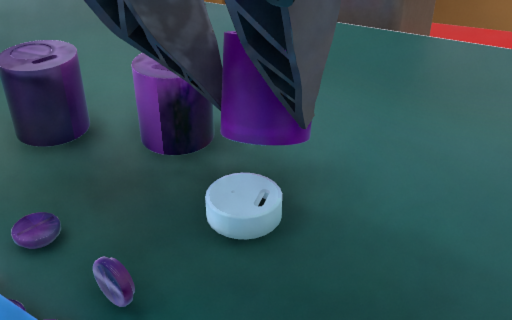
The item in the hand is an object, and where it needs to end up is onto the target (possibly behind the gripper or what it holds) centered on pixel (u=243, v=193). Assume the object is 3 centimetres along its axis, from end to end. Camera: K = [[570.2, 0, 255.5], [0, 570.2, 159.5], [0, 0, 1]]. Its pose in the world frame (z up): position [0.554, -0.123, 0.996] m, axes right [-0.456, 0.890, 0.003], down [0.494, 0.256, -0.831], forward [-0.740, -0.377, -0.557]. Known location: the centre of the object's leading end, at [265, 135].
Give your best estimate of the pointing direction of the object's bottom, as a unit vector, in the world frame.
[0.31, 0.11, -0.95]

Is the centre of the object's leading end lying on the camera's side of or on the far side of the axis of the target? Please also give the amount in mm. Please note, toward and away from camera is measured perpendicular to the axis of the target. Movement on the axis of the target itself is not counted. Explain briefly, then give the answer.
Bottom at [265, 135], target at [243, 193]
Gap along the axis ≈ 12.6 mm
Pushed straight on, it lands at [264, 169]
Its miss has a component of 24.6 px away from the camera
Scale that way ≈ 1.91 px/mm
Offset = 24.6 / 1.91 = 12.9 mm
=> Far side, 12.9 mm

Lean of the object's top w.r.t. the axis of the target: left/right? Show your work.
Bottom at [265, 135]
10 mm back along its center line: [267, 102]
If it were straight, that would be at [265, 106]
The difference has a component of 1.6 px right
At about 3.37 px/mm, that's 1.6 / 3.37 = 0.5 mm
Its top leans asin(0.5 / 10) = 3° that way, so its bottom points left
=> Right

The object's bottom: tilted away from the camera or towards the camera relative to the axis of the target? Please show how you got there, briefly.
If it were straight, the object would be seen about 59° from end-on
It's seen about 78° from end-on
Its top leans 78 - 59 = 19° away from the camera, so its bottom points towards the camera
=> Towards

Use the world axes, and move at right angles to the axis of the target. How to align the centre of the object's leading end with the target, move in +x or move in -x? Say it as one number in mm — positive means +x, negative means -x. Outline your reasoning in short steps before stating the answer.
Move right ≈ -6.4 mm, along [-0.46, 0.89, 0.00]
Move away from the camera ≈ -12.9 mm, along [-0.89, -0.46, 0.00]
x: -6.4 × -0.46 + -12.9 × -0.89 = 14.4 mm
=> 14.4

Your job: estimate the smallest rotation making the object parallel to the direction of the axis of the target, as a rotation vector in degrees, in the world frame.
[-6, 18, 0]
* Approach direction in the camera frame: [0.00, 0.83, 0.56]
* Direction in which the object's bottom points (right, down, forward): [-0.05, 0.96, 0.26]
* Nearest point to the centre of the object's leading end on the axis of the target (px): [243, 158]
